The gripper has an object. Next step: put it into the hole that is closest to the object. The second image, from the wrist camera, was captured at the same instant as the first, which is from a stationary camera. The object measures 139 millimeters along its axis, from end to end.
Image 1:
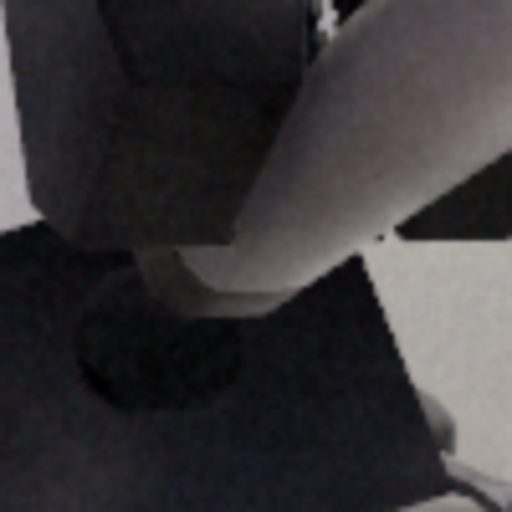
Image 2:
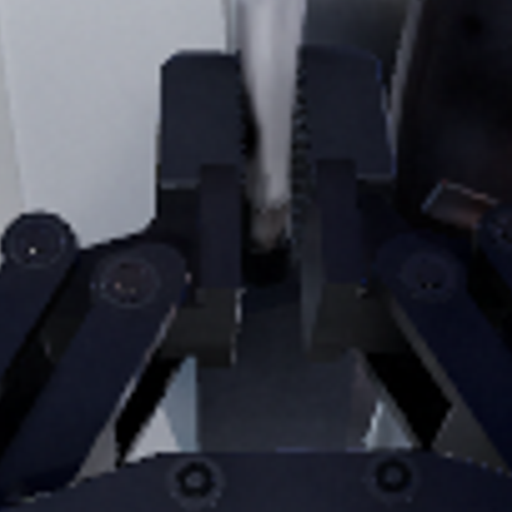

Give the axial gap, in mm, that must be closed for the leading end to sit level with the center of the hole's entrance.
7.6 mm
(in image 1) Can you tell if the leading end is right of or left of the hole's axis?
Right
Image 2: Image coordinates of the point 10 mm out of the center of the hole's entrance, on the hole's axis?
[263, 207]
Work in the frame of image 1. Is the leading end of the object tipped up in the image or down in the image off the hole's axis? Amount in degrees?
0 deg
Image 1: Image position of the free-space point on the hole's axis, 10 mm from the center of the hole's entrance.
[209, 303]
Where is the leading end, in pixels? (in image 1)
[208, 256]
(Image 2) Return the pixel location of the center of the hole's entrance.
[261, 263]
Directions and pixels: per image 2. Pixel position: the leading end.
[258, 236]
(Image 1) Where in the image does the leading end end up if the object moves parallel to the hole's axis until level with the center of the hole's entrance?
[169, 286]
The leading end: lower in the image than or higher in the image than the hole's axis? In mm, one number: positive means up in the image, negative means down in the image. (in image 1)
2.9
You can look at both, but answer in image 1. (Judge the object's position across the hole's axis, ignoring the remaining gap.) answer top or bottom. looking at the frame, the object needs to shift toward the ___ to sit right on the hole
bottom
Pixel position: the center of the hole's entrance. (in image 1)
[157, 340]
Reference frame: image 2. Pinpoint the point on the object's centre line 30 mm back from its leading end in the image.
[266, 38]
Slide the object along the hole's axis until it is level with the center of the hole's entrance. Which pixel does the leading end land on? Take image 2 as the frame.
[257, 279]
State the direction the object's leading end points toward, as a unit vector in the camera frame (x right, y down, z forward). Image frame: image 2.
[-0.02, 0.79, 0.61]
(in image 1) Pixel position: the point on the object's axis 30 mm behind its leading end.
[414, 95]
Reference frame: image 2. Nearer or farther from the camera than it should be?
nearer
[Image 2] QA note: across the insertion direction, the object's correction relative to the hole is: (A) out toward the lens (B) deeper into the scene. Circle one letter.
B
